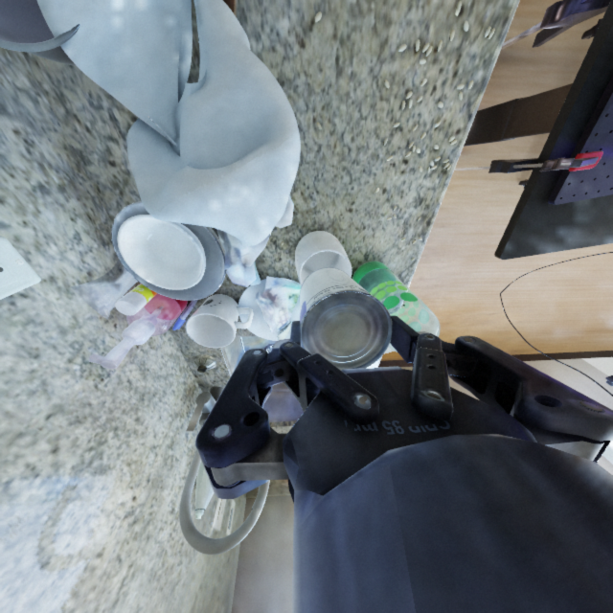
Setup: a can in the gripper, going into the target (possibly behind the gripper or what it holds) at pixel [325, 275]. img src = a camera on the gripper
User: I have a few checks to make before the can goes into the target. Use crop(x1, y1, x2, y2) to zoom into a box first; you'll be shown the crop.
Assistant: crop(220, 180, 450, 410)
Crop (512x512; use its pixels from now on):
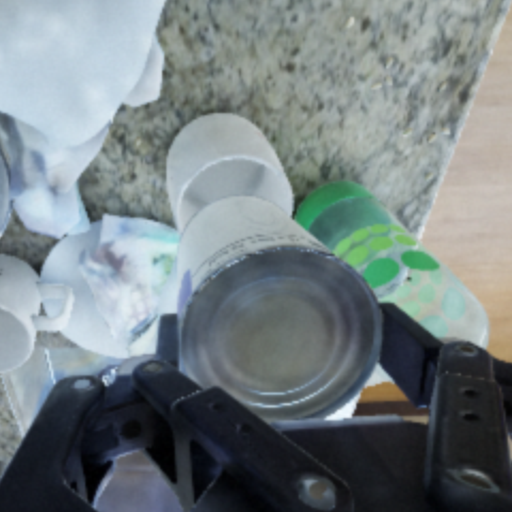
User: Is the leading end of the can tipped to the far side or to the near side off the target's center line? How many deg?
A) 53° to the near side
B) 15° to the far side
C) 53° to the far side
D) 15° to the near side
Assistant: B
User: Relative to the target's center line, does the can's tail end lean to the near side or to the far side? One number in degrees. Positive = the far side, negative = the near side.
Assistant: -15
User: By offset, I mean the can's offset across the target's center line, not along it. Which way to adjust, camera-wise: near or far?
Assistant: Far.
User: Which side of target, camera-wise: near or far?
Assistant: Near.
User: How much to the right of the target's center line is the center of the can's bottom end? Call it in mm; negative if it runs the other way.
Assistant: -5.8
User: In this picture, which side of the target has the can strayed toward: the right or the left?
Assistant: It has strayed toward the left.
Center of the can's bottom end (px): [238, 256]
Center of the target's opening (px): [234, 212]
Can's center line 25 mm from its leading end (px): [244, 269]
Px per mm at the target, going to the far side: 1.2
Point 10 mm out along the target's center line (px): [236, 218]
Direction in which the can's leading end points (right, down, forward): [-0.03, -0.35, 0.94]
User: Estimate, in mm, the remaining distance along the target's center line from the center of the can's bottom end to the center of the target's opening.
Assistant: Can't tell exactly from this far: probably 53 to 86 mm. A closer look would settle it.
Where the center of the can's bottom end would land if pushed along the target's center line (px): [224, 208]
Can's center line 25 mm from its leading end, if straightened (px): [246, 280]
